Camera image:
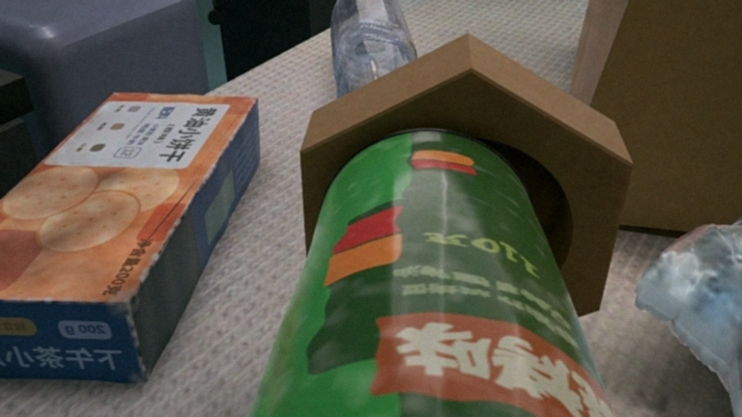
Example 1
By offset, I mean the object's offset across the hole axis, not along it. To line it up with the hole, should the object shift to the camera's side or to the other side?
the other side

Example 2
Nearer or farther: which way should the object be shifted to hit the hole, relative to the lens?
Farther

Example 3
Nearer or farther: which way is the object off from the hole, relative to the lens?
Nearer

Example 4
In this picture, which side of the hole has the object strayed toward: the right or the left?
It has strayed toward the left.

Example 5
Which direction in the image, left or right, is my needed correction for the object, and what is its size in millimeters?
Right, 10.3 mm

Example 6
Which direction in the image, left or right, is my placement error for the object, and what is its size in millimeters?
Left, 10.3 mm

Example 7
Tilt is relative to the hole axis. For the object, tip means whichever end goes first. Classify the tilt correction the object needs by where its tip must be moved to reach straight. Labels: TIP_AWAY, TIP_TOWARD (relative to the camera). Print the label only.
TIP_TOWARD
